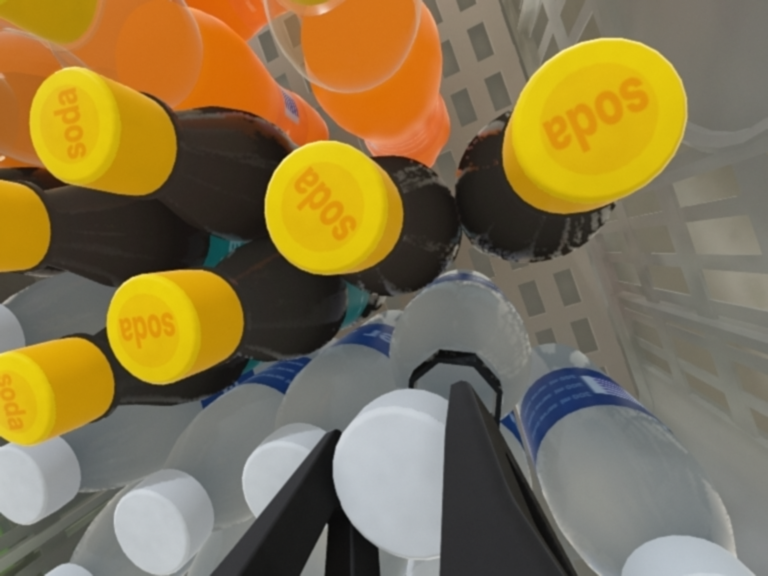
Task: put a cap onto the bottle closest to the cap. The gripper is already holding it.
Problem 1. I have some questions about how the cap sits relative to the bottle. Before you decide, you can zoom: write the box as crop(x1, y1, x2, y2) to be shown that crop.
crop(360, 300, 620, 560)
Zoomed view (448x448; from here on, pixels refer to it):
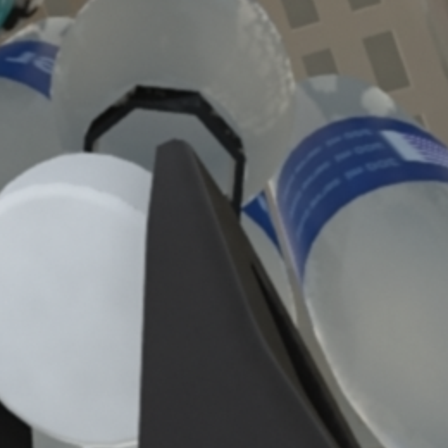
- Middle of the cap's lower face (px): (96, 267)
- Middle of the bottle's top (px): (160, 179)
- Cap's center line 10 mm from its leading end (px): (75, 310)
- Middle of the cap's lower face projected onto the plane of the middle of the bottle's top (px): (110, 212)
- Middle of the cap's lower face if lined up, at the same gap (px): (155, 229)

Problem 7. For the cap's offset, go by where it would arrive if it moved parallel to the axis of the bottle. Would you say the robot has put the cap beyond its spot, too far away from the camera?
Yes

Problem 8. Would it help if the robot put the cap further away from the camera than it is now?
No

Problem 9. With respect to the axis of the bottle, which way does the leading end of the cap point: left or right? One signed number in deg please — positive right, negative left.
6

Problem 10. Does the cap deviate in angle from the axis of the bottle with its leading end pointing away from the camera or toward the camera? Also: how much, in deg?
Away, 3°

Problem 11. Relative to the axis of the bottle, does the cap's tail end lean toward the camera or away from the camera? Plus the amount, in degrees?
Toward, 3°

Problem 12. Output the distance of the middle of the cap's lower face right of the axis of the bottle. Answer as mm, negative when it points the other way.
-6

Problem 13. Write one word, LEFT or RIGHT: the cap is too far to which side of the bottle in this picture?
LEFT
